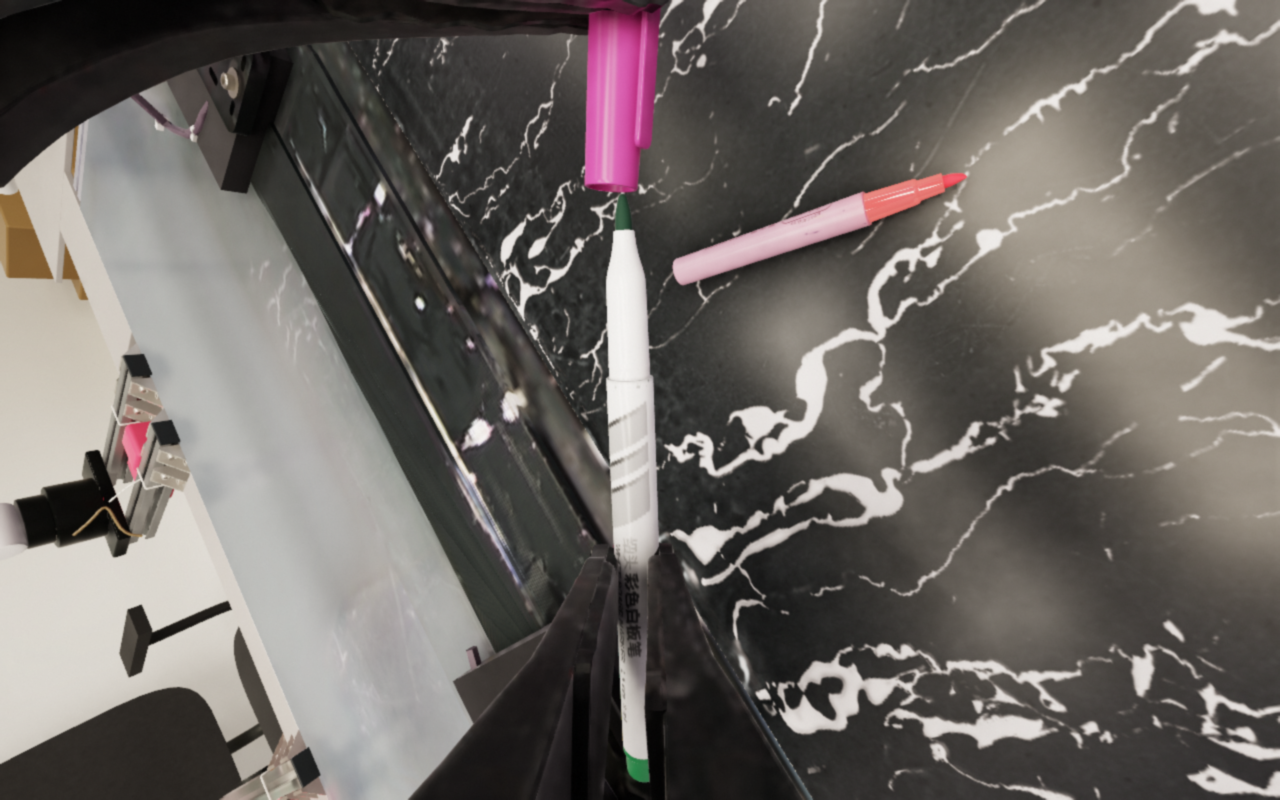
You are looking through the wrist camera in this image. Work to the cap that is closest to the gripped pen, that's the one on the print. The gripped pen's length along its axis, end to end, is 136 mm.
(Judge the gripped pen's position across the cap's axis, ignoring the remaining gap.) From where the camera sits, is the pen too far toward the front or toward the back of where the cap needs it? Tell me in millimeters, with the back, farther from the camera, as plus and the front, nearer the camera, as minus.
-5.8 mm

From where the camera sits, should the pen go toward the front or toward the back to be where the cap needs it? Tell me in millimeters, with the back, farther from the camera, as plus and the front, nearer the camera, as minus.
+5.8 mm

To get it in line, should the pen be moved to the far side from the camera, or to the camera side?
To the far side from the camera, 5.8 mm.

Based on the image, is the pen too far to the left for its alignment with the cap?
No

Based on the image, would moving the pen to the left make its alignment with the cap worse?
No

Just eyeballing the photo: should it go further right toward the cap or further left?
It should go further left.

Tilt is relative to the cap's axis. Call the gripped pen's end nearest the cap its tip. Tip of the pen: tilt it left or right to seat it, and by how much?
Right by 6°

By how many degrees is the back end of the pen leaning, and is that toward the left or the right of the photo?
6°, toward the right.

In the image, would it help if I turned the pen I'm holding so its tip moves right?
Yes
